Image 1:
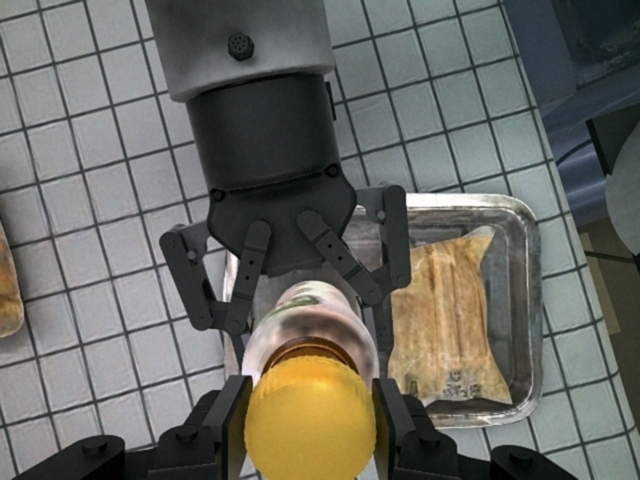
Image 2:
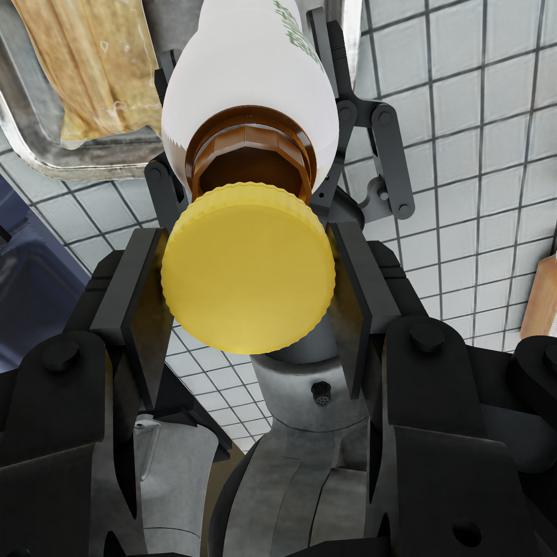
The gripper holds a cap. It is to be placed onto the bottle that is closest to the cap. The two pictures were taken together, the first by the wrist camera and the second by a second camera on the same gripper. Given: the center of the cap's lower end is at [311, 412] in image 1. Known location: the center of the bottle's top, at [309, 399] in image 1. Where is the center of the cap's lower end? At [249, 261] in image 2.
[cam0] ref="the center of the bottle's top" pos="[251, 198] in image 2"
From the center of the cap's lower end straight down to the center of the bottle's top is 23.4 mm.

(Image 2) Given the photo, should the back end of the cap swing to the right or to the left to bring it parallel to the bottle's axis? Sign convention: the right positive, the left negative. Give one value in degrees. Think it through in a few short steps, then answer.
Leading end at [249, 261]
10 mm back along its center line: [249, 279]
If it were straight, that would be at [249, 289]
The difference has a component of 0.1 px to the left
At about 4.4 px/mm, that's 0.1 / 4.4 = 0.0 mm
Its back end leans asin(0.0 / 10) = 0° that way
=> 0

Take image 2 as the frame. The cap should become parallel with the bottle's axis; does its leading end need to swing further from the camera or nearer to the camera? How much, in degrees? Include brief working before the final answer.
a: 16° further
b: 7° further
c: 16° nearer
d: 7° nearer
Leading end at [249, 261]
10 mm back along its center line: [249, 279]
If it were straight, that would be at [249, 289]
The difference has a component of 8.6 px nearer to the camera
At about 3.18 px/mm, that's 8.6 / 3.18 = 2.7 mm
Its back end leans asin(2.7 / 10) = 16° that way, so its leading end points further from the camera
=> c

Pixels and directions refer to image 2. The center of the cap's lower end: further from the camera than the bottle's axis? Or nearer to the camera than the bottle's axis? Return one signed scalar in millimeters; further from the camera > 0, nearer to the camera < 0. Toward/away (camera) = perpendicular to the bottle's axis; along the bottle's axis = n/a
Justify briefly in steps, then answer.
Image 2: leading end at [249, 261], bottle at [251, 198]
Image 1: leading end at [311, 412], bottle at [309, 399]
Let g be the gap along the axis, d the offset away from image 2's camera, and s the offset to the right in image 2
s ≈ -0.5 mm
In image 2 it looks 15.1 mm out along the axis: 0.53 g + 0.85 d = 15.1
In image 1 it looks 3.7 mm out along the axis: 0.29 g - 0.96 d - 0.03 s = 3.7
Solving: g = 23.3 mm, d = 3.2 mm
=> 3.2
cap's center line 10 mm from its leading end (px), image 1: [310, 432]
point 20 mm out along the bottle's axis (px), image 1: [308, 418]
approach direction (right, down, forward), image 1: [-0.01, 0.03, 1.00]
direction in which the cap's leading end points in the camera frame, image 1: [0.00, -0.24, 0.97]
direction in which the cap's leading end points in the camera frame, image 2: [-0.06, -0.45, 0.89]
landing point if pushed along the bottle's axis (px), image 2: [249, 208]
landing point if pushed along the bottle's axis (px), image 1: [311, 390]

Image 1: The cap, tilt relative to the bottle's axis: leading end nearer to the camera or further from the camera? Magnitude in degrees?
nearer, 16°

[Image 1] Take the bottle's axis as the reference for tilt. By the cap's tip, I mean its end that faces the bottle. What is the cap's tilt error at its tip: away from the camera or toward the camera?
The tip is off by 16° toward the camera.
